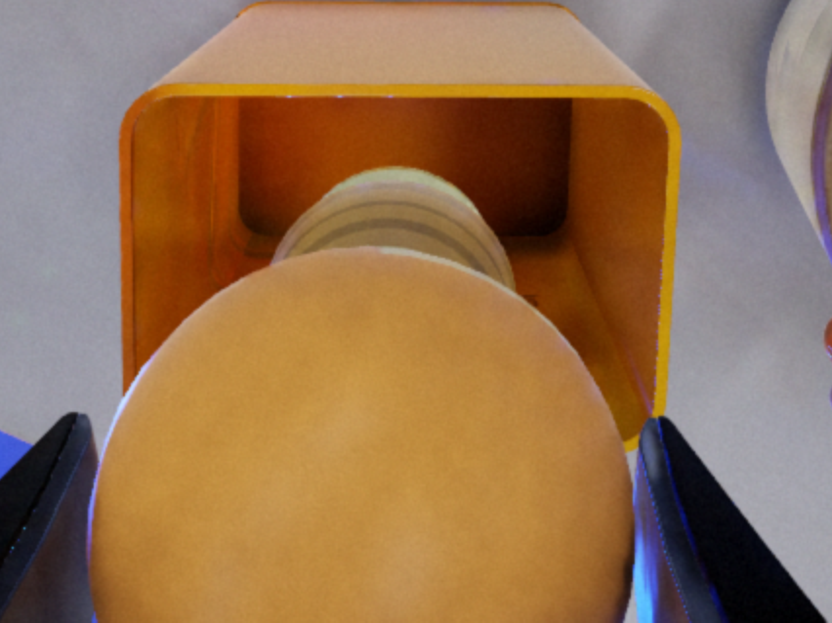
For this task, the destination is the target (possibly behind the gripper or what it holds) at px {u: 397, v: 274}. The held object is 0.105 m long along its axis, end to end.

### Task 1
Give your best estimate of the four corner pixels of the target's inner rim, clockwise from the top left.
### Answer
(124, 94), (670, 97), (656, 445), (135, 444)
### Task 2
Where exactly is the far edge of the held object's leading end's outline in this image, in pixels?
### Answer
(389, 359)
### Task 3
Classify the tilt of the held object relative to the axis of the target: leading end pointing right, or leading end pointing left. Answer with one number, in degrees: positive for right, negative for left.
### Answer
1
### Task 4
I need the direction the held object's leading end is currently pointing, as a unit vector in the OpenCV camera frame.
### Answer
[-0.01, -0.09, 1.00]
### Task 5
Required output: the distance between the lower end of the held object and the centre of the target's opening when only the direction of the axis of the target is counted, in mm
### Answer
2.3 mm
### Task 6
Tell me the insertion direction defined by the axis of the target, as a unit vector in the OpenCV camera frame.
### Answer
[-0.02, -0.16, 0.99]
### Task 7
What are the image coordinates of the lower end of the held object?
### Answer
(395, 263)
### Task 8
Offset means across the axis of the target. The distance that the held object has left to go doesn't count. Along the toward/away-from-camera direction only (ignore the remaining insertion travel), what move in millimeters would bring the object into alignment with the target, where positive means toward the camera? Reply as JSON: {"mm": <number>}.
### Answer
{"mm": -2.5}
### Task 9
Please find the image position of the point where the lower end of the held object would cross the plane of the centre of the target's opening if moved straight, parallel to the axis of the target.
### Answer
(395, 259)
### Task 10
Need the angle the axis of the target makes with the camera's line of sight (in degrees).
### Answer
19°
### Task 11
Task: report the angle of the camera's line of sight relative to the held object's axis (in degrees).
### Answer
15°
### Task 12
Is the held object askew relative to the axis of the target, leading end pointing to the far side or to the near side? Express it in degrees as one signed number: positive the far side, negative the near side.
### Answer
4
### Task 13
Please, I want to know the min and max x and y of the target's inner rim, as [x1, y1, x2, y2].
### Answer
[124, 94, 670, 445]
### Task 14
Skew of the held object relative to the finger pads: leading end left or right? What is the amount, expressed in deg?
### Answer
Left, 1°
